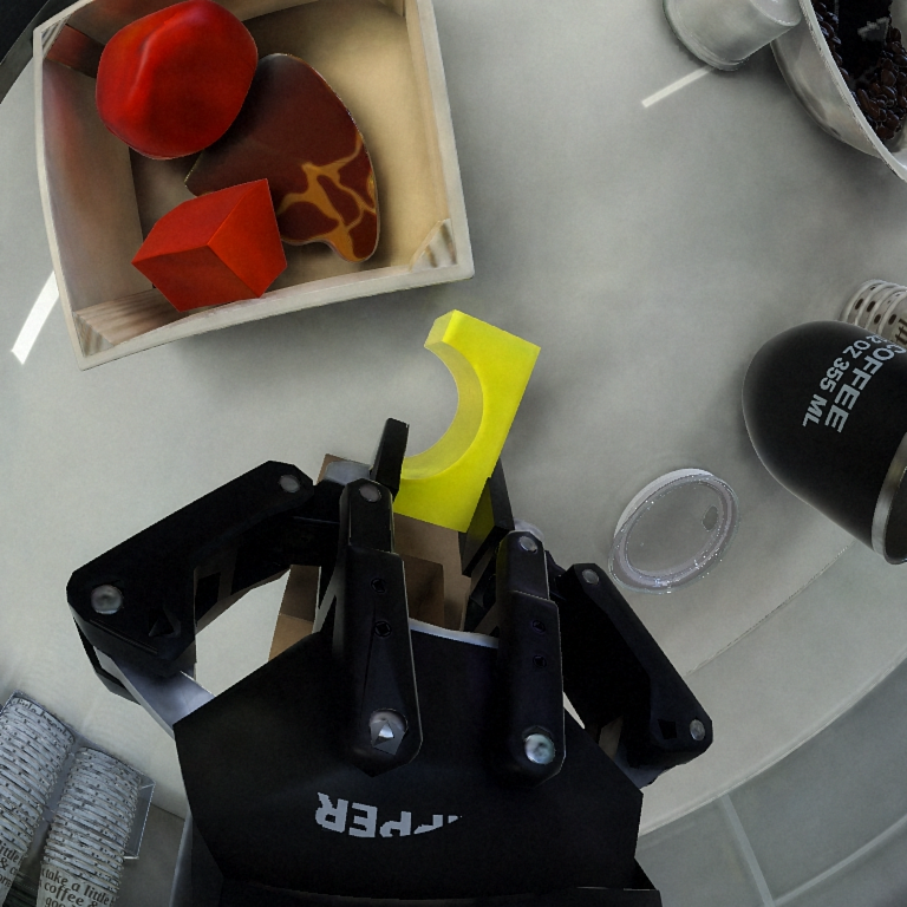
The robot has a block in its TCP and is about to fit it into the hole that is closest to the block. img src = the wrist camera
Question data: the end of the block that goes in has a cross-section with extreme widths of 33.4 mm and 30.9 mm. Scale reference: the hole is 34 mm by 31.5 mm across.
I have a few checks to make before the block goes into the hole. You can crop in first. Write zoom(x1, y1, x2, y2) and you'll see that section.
zoom(150, 260, 670, 780)
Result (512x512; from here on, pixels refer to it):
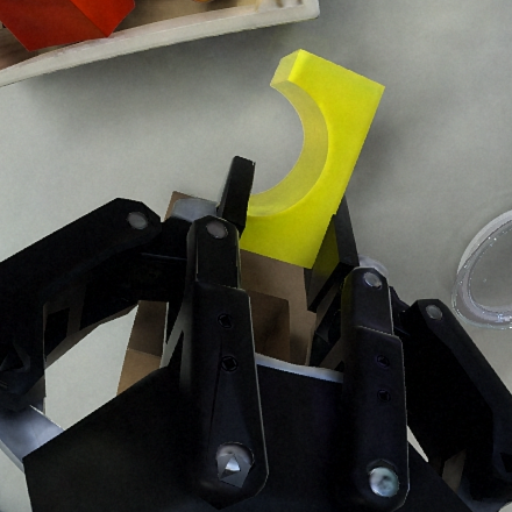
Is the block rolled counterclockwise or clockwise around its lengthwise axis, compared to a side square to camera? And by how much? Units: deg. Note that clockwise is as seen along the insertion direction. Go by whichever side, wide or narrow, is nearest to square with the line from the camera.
counterclockwise, 14.0°
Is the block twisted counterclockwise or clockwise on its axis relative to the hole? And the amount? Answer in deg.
counterclockwise, 0.4°
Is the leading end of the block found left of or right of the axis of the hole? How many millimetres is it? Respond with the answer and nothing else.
left, 5.4 mm
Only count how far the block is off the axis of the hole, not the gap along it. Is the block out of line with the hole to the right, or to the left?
left
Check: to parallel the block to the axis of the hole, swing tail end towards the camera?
yes
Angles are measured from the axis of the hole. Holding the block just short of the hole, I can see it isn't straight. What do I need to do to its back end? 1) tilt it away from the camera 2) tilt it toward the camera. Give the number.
2
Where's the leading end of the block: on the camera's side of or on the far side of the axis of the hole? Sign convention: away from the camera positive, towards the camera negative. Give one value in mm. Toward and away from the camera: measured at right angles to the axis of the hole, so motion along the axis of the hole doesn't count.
12.9
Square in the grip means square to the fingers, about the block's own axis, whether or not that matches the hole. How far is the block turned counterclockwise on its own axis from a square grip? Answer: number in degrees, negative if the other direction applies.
2.0
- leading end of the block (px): (265, 244)
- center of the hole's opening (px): (249, 320)
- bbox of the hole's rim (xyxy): [201, 280, 290, 363]
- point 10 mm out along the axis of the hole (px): (258, 298)
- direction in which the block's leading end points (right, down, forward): [-0.37, 0.93, 0.08]
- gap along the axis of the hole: 22.3 mm
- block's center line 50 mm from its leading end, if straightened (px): (325, 108)
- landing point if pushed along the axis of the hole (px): (243, 293)
